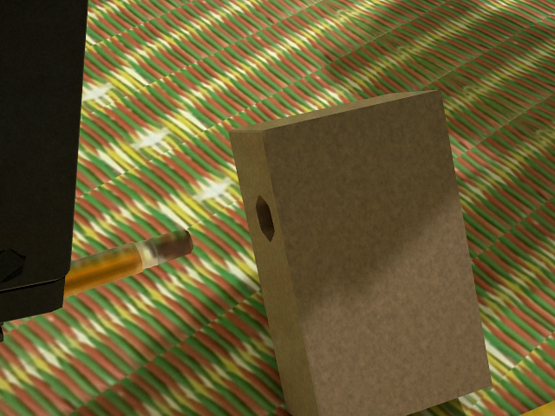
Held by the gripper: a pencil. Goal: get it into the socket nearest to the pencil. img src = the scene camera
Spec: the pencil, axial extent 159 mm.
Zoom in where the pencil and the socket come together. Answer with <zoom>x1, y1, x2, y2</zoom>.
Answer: <zoom>100, 100, 360, 360</zoom>
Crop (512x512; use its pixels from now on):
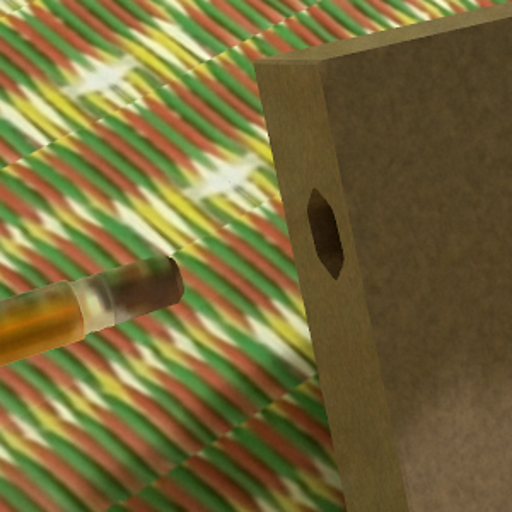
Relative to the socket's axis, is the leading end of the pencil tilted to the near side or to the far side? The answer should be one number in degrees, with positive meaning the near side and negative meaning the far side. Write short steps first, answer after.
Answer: If it were straight, the pencil would be seen about 78° from end-on
It's seen about 77° from end-on
Its rear end leans 78 - 77 = 1° to the near side, so its leading end points to the far side
=> -1
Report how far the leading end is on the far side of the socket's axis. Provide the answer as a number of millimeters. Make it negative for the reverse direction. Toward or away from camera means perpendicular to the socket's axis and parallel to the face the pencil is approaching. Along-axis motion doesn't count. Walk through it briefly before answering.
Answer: Leading end at (177, 276), socket at (325, 234)
Gap along the axis ≈ 23.3 mm
Pushed straight in, it lands at (342, 233)
Its miss has a component of 16.4 px to the near side
Scale that way ≈ 2.17 px/mm
Offset = 16.4 / 2.17 = 7.6 mm
=> -7.6
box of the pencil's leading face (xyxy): [167, 251, 187, 301]
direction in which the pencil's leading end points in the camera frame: [0.90, -0.29, 0.33]
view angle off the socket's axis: 73 degrees
